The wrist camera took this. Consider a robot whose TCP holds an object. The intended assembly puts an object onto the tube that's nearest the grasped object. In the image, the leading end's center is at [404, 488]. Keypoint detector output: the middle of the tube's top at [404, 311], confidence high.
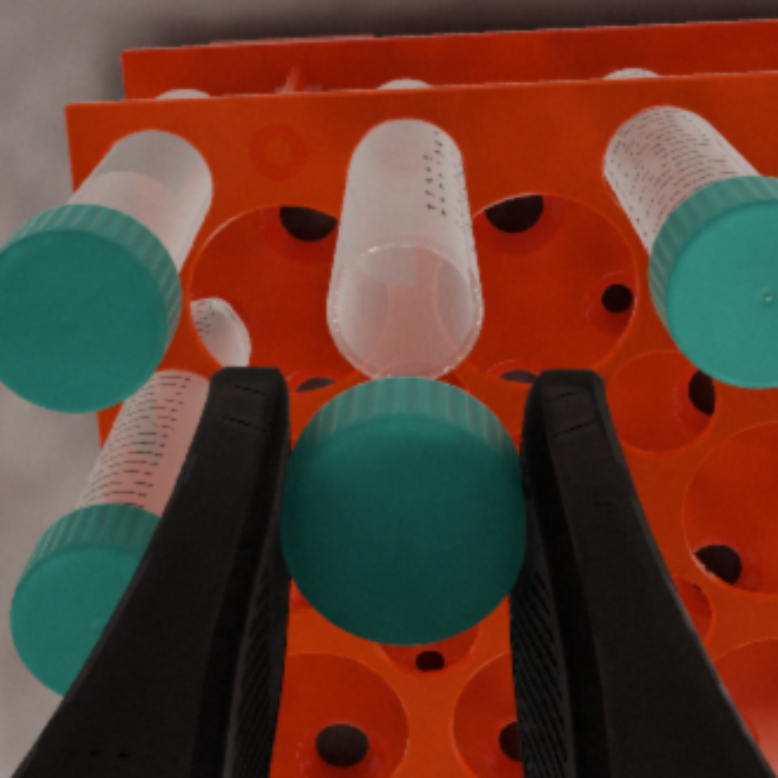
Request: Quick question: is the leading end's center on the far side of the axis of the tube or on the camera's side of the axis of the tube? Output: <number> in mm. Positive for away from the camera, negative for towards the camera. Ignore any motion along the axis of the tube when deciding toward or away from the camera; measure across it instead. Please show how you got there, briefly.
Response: Leading end at [404, 488], tube at [404, 311]
Gap along the axis ≈ 29.2 mm
Pushed straight on, it lands at [405, 374]
Its miss has a component of 63.3 px away from the camera
Scale that way ≈ 8.81 px/mm
Offset = 63.3 / 8.81 = 7.2 mm
=> 7.2

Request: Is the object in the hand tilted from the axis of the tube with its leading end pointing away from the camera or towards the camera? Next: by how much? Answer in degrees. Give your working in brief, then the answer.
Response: If it were straight, the object would be seen about 25° from end-on
It's seen about 21° from end-on
Its tail end leans 25 - 21 = 4° towards the camera, so its leading end points away from the camera
=> 4° away

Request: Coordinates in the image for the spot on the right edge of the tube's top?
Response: [484, 311]

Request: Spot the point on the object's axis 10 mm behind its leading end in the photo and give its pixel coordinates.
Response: [403, 532]

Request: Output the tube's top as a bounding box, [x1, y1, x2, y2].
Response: [326, 235, 484, 384]

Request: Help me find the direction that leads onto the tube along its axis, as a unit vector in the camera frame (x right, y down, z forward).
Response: [0.03, -0.30, 0.95]

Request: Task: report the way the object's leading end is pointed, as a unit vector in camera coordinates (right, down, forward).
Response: [0.04, -0.24, 0.97]
